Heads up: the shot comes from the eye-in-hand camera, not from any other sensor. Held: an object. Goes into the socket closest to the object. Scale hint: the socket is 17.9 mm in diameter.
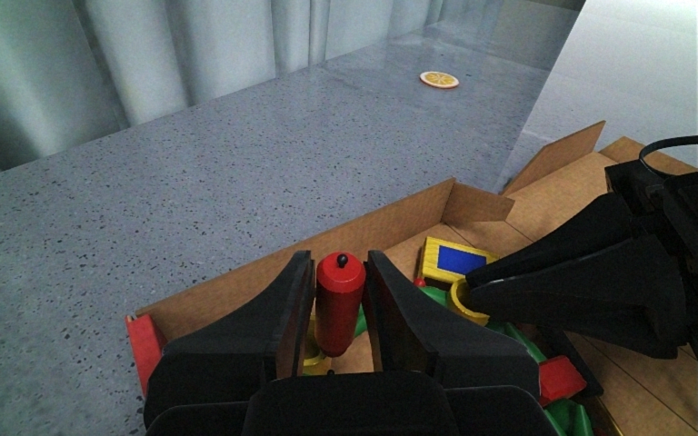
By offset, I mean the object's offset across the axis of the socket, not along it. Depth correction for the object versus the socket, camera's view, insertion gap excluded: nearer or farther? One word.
farther
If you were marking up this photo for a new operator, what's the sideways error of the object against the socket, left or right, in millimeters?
Right, 11.7 mm
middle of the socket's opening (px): (306, 338)
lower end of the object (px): (333, 345)
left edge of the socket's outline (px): (285, 337)
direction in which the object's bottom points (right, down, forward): [-0.08, 0.73, 0.68]
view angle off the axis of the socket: 26.8 degrees
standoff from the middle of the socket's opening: 5.1 mm
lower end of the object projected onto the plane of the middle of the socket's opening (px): (332, 350)
